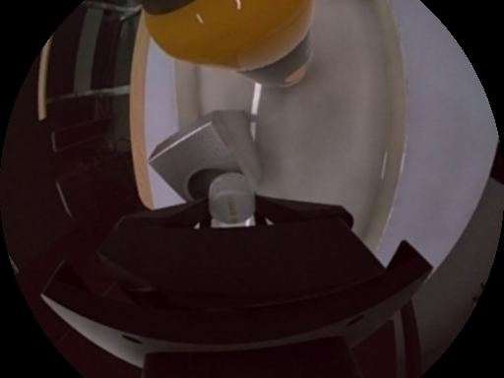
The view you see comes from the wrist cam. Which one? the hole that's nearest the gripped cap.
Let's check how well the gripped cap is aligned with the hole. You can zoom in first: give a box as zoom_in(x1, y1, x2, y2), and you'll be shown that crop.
zoom_in(180, 100, 340, 260)
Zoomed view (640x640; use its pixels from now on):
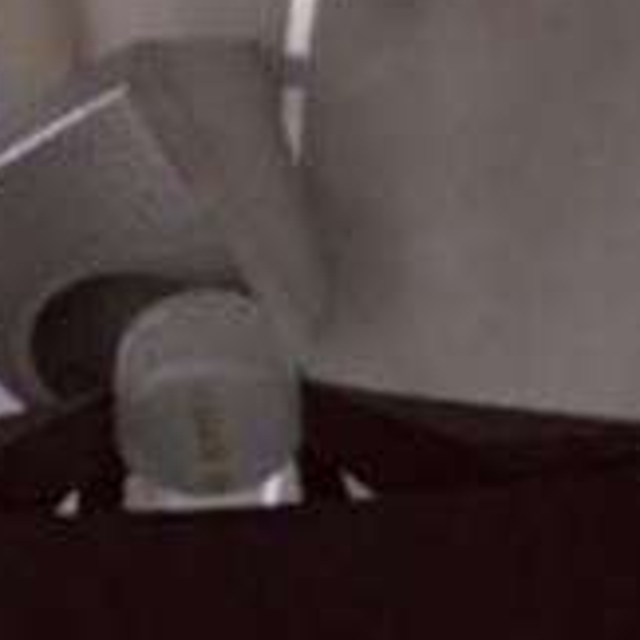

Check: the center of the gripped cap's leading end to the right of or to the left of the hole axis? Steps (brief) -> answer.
Leading end at (205, 363), hole at (128, 354)
Gap along the axis ≈ 3.4 mm
Pushed straight in, it lands at (204, 350)
Its miss has a component of 76.2 px to the right
Scale that way ≈ 5.54 px/mm
Offset = 76.2 / 5.54 = 13.8 mm
Answer: right
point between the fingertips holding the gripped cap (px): (207, 416)
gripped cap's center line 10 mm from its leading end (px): (207, 401)
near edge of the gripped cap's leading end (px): (208, 288)
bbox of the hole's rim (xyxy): [28, 271, 229, 422]
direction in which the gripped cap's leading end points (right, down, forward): [-0.12, -0.62, 0.78]
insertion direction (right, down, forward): [-0.14, -0.67, 0.73]
